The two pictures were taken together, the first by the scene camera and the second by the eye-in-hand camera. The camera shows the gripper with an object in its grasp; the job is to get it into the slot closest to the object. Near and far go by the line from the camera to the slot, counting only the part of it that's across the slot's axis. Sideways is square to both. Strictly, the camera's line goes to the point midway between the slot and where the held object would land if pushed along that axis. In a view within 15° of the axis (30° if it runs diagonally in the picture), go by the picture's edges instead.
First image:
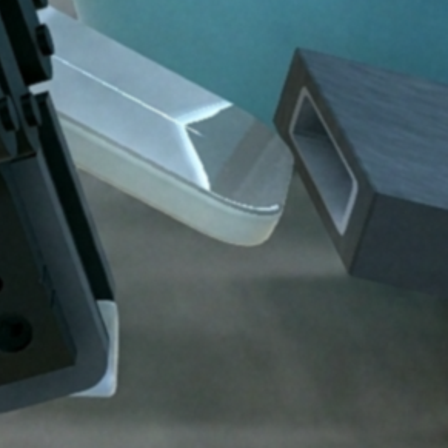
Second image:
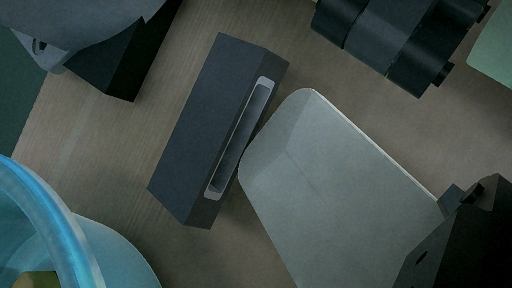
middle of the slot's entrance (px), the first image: [322, 157]
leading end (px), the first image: [282, 199]
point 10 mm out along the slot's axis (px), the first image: [270, 145]
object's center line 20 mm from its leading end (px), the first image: [184, 147]
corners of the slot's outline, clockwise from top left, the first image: [305, 91], [354, 182], [339, 228], [291, 134]
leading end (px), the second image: [269, 127]
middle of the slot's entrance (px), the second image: [239, 139]
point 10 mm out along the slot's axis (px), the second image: [252, 147]
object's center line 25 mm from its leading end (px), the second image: [292, 156]
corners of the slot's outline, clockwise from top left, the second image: [257, 82], [271, 89], [221, 193], [206, 190]
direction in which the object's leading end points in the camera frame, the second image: [-0.33, -0.48, 0.81]
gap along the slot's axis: 7.6 mm
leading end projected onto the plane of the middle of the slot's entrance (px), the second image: [259, 121]
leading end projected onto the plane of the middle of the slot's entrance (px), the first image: [321, 209]
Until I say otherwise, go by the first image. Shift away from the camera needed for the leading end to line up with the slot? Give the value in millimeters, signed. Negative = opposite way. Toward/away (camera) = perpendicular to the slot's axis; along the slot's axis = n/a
8.5
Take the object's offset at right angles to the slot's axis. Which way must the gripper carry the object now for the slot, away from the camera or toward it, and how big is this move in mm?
Away from the camera, 8.5 mm.
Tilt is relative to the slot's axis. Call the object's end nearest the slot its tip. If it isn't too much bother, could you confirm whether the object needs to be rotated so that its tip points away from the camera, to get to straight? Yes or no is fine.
Yes
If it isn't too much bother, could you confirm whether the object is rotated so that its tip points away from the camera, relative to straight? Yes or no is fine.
No
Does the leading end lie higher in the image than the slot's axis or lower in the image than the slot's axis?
lower
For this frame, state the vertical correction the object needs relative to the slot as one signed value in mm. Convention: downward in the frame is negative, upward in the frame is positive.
+9.1 mm
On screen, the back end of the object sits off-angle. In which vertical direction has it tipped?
Up
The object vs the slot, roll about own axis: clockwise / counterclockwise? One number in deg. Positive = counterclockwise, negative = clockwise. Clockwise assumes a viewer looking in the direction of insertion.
-5
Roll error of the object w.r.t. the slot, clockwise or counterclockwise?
clockwise
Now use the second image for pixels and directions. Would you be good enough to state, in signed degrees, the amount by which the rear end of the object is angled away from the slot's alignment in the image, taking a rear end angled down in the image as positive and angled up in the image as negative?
+14°
